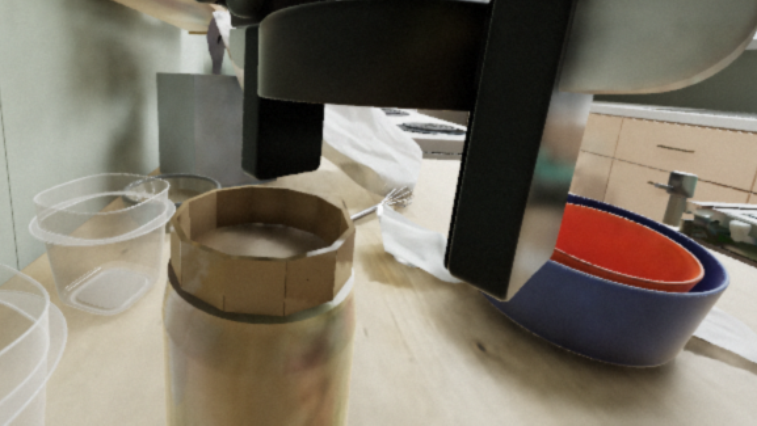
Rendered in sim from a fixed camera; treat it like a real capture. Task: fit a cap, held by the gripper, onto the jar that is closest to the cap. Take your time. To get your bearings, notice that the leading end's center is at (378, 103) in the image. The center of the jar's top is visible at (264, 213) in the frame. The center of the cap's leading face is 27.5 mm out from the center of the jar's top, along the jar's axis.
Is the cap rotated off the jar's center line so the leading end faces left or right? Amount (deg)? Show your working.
Leading end at (378, 103)
10 mm back along its center line: (382, 51)
If it were straight, that would be at (383, 51)
The difference has a component of 0.7 px left
At about 5.37 px/mm, that's 0.7 / 5.37 = 0.1 mm
Its top leans asin(0.1 / 10) = 1° that way, so its leading end points right
Answer: 1° right
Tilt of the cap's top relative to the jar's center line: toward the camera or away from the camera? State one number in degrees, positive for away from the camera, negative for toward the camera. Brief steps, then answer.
Leading end at (378, 103)
10 mm back along its center line: (382, 51)
If it were straight, that would be at (383, 51)
The difference has a component of 0.0 px away from the camera
At about 0.98 px/mm, that's 0.0 / 0.98 = 0.0 mm
Its top leans asin(0.0 / 10) = 0° that way
Answer: 0
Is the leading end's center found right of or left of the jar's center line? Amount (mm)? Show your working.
Leading end at (378, 103), jar at (264, 213)
Gap along the axis ≈ 27.5 mm
Pushed straight on, it lands at (365, 231)
Its miss has a component of 101.7 px right
Scale that way ≈ 4.48 px/mm
Offset = 101.7 / 4.48 = 22.7 mm
Answer: 22.7 mm right
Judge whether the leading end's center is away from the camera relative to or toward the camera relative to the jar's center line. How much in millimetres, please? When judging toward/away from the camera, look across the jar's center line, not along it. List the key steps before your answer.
Leading end at (378, 103), jar at (264, 213)
Gap along the axis ≈ 27.5 mm
Pushed straight on, it lands at (365, 231)
Its miss has a component of 8.0 px toward the camera
Scale that way ≈ 1.86 px/mm
Offset = 8.0 / 1.86 = 4.3 mm
Answer: 4.3 mm toward
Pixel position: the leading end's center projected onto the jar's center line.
(268, 96)
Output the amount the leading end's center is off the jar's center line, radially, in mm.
23.1
